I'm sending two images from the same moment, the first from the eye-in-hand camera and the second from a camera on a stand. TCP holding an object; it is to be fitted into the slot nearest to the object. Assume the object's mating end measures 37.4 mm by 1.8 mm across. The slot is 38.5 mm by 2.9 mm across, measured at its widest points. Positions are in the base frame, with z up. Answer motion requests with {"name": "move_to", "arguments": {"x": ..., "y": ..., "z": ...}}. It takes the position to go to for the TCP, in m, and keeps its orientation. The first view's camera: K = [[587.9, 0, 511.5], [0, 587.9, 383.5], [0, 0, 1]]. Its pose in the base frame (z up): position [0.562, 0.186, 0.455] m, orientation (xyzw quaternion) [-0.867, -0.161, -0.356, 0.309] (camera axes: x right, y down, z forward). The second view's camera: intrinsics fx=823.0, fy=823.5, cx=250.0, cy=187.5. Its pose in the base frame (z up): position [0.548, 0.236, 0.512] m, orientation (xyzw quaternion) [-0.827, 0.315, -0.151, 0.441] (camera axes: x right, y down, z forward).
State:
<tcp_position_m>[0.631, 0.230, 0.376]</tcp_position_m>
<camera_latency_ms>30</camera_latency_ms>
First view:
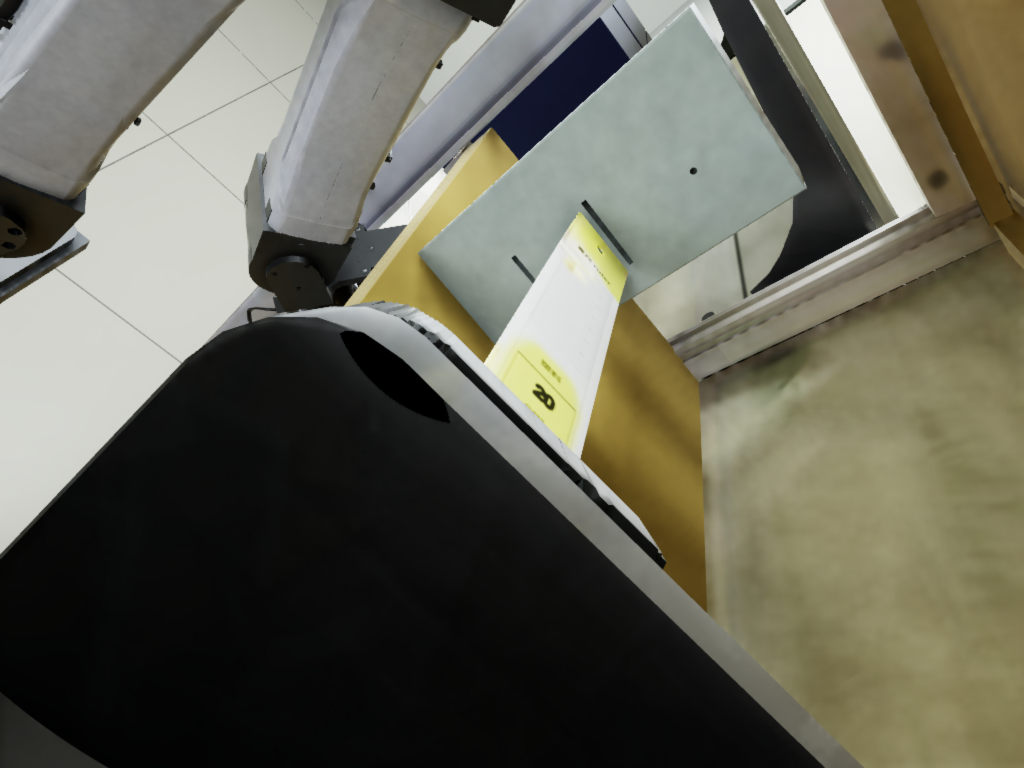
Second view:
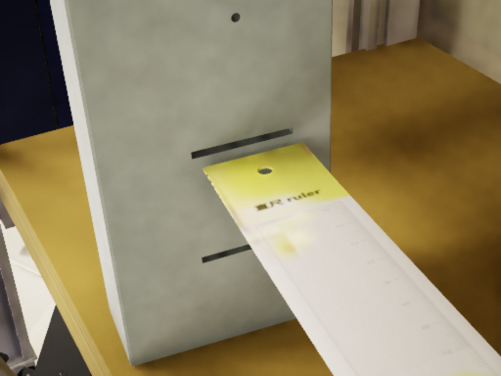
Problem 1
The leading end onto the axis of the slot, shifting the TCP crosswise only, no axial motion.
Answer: {"name": "move_to", "arguments": {"x": 0.629, "y": 0.231, "z": 0.378}}
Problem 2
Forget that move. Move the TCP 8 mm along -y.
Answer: {"name": "move_to", "arguments": {"x": 0.631, "y": 0.222, "z": 0.376}}
